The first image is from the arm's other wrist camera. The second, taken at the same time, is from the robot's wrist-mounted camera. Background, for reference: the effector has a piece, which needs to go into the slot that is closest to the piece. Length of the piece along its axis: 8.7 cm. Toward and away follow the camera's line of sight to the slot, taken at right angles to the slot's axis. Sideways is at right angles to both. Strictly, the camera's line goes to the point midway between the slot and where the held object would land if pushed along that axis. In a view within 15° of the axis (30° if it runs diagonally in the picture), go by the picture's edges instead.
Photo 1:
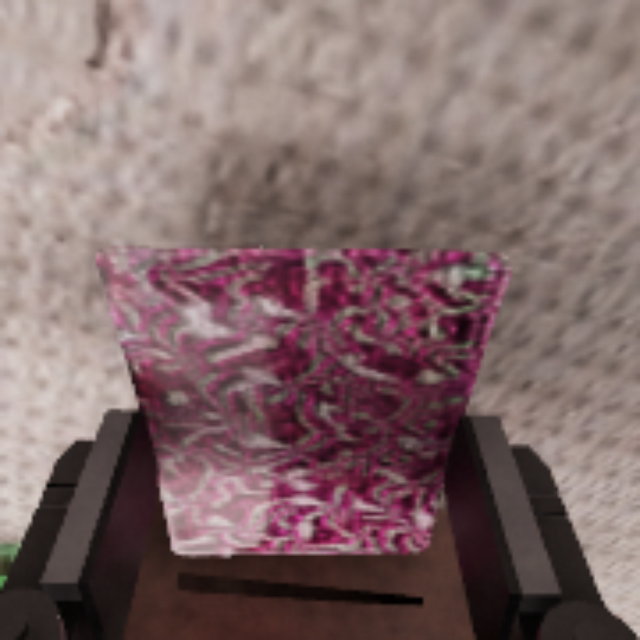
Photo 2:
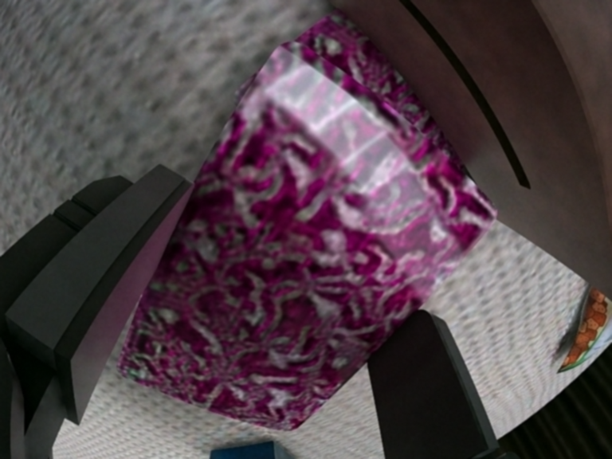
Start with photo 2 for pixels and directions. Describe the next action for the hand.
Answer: Swing the piece's tail end 12° up in the image, pivoting on its leading end. Move the piece 3 mm up in the image and 4 mm towards the camera. Then guide it straight in.
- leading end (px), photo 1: (300, 553)
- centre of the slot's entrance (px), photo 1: (303, 593)
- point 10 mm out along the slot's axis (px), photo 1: (312, 573)
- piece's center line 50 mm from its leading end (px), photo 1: (300, 418)
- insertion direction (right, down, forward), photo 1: [-0.19, 0.73, 0.66]
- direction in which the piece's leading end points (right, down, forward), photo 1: [0.02, 0.72, 0.70]
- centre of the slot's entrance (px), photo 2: (462, 70)
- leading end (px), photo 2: (418, 130)
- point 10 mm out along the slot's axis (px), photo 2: (427, 103)
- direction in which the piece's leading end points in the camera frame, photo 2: [0.55, -0.80, -0.24]
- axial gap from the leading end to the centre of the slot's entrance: 14 mm
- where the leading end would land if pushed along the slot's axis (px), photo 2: (465, 87)
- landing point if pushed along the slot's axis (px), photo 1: (288, 582)
